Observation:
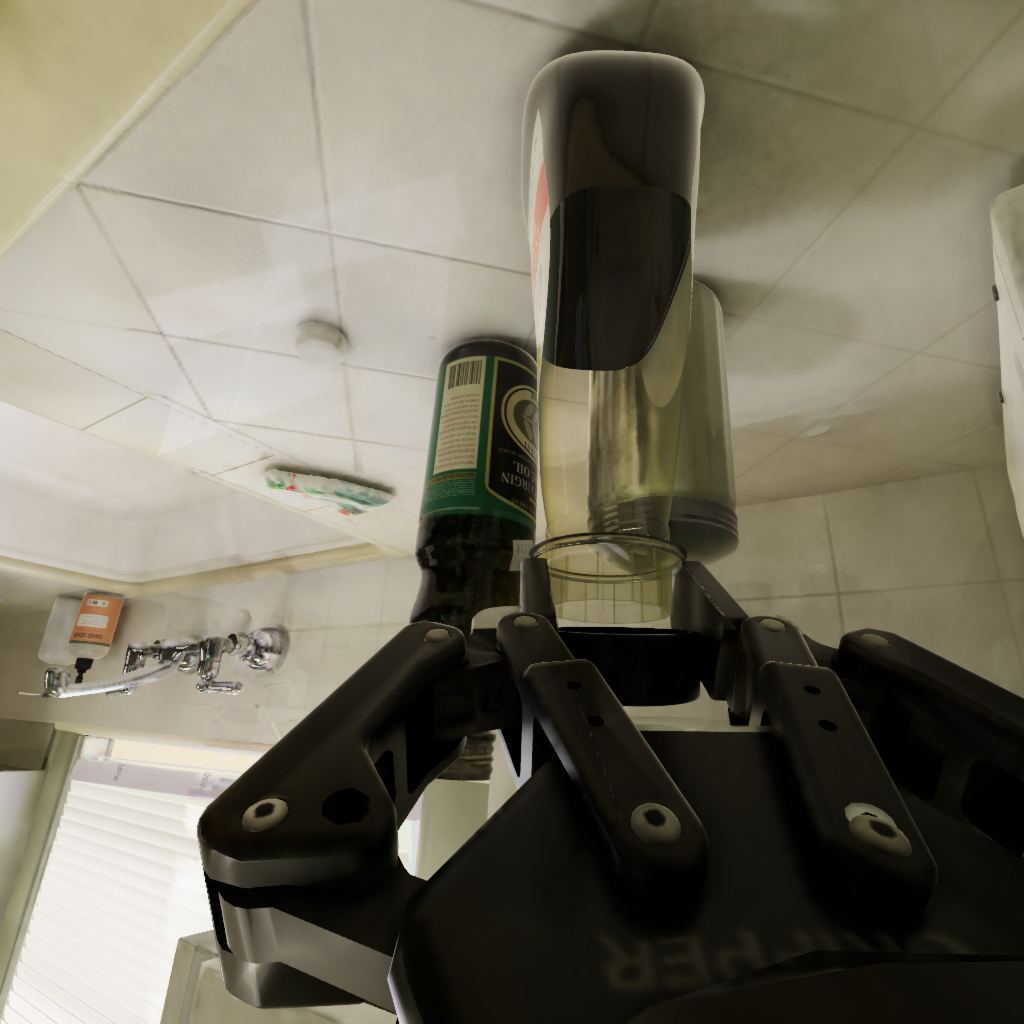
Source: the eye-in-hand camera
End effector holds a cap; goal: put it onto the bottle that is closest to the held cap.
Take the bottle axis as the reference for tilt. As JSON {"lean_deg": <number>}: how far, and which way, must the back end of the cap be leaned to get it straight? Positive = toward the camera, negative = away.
{"lean_deg": 12}

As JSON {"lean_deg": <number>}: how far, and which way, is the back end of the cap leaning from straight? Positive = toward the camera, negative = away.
{"lean_deg": -12}

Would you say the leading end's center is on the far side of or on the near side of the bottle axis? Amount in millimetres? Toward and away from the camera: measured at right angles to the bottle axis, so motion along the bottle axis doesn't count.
near side, 5 mm

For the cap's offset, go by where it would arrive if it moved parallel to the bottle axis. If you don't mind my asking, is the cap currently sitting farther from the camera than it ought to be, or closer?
closer

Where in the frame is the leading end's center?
[619, 629]

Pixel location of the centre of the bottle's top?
[606, 612]

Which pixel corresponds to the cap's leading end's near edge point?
[620, 634]

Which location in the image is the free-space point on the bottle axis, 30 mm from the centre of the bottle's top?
[607, 730]

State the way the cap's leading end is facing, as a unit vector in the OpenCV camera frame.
[0.02, -0.99, 0.15]

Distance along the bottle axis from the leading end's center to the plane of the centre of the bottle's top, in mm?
5 mm

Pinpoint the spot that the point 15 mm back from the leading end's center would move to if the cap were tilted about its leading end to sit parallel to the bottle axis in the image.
[619, 689]

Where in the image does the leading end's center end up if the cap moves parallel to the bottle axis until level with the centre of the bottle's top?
[618, 609]
